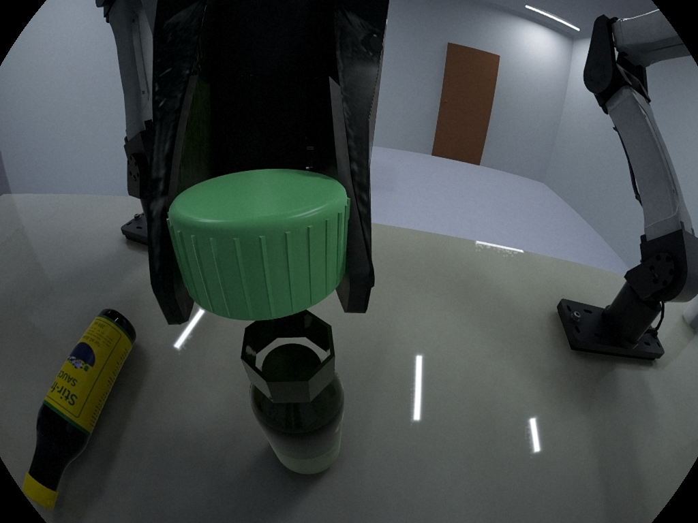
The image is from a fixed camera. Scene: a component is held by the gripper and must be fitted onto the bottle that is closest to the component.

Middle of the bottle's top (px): [287, 342]
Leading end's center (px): [264, 265]
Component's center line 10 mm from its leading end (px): [259, 224]
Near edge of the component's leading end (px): [270, 321]
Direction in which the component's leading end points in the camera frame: [-0.05, 0.85, 0.53]
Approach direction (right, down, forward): [-0.07, 0.81, 0.59]
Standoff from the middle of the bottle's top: 33.3 mm
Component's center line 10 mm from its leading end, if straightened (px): [259, 225]
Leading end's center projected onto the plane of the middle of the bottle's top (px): [279, 351]

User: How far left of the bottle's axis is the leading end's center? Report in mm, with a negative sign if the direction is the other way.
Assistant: 3.0

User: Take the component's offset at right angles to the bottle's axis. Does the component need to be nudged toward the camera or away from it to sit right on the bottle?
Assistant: Away from it

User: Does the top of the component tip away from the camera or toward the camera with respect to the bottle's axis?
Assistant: Away

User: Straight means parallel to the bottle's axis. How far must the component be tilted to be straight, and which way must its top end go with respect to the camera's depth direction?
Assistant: 4 degrees, top end toward the camera
